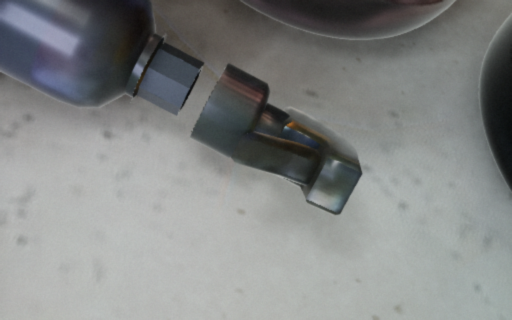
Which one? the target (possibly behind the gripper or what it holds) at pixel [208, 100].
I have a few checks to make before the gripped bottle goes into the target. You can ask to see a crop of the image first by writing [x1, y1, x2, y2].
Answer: [0, 0, 300, 300]
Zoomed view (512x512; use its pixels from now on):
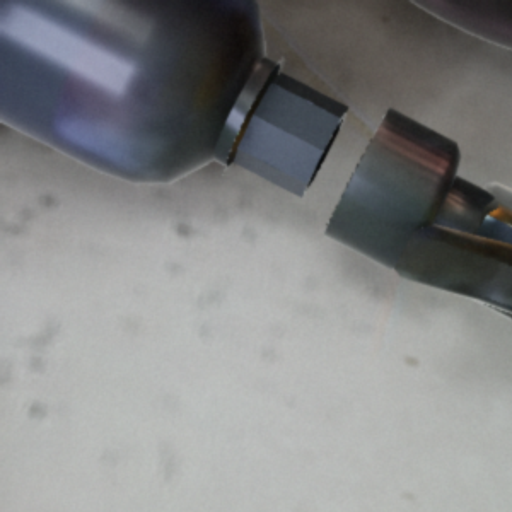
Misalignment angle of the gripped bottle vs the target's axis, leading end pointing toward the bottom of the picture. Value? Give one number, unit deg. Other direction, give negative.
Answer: -0.5
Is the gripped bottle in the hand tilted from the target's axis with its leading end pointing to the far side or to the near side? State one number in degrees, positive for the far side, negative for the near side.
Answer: -0.7
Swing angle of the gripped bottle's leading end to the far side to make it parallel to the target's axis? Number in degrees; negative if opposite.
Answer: 0.7
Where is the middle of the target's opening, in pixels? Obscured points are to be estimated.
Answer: (356, 171)
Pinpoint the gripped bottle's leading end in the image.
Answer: (325, 152)
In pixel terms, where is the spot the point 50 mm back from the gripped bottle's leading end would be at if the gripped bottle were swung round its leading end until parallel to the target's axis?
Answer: (106, 37)
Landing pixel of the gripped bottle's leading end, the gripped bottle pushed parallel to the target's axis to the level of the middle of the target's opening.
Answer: (357, 169)
